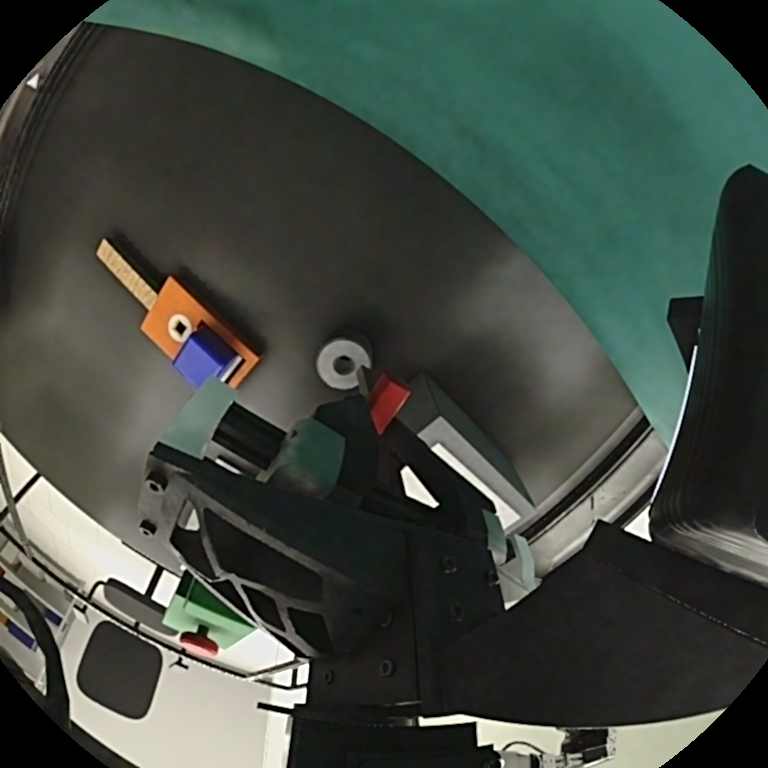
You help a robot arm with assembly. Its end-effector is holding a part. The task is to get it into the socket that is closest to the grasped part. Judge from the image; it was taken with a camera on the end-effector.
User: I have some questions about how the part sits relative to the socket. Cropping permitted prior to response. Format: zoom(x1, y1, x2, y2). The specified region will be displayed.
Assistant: zoom(320, 330, 430, 440)
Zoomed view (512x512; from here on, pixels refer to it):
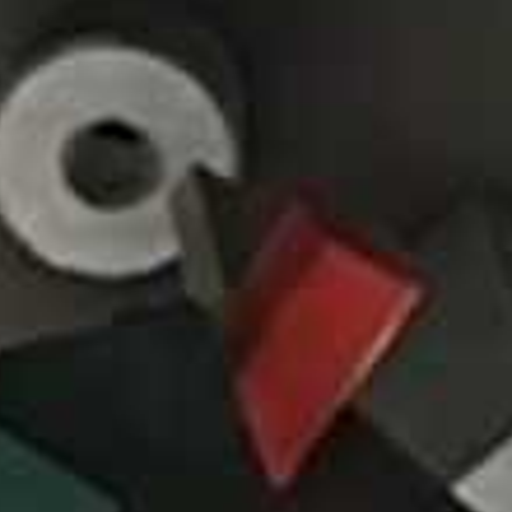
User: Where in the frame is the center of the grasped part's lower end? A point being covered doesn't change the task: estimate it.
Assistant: [200, 191]
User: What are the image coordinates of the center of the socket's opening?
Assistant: [110, 163]
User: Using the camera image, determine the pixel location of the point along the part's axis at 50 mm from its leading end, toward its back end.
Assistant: [239, 331]
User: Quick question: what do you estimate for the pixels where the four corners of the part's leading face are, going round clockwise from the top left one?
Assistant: [192, 158], [236, 182], [209, 224], [165, 201]
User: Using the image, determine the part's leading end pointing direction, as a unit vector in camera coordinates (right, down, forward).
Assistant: [-0.15, -0.38, 0.91]
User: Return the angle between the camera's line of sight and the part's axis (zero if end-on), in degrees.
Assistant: 21.1 degrees
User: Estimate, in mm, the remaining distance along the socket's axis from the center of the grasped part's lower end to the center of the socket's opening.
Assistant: 19 mm
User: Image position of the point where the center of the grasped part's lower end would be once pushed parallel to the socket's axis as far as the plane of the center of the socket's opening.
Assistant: [202, 148]
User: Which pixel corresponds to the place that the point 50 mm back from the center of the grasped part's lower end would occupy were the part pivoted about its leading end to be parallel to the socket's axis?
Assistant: [196, 346]
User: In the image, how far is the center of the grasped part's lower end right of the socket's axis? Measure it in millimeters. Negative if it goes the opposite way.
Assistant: 15
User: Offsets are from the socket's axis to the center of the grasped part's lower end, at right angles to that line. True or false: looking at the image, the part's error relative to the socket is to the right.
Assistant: True
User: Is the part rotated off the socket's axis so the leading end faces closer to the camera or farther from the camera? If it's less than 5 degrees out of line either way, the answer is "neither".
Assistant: neither
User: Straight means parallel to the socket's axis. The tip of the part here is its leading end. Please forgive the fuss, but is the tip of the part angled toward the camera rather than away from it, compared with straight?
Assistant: No
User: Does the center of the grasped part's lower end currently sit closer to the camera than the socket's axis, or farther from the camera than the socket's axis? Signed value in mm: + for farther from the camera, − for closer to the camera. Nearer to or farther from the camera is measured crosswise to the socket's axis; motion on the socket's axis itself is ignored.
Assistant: -4
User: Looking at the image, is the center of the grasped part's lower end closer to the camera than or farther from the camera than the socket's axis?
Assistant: closer
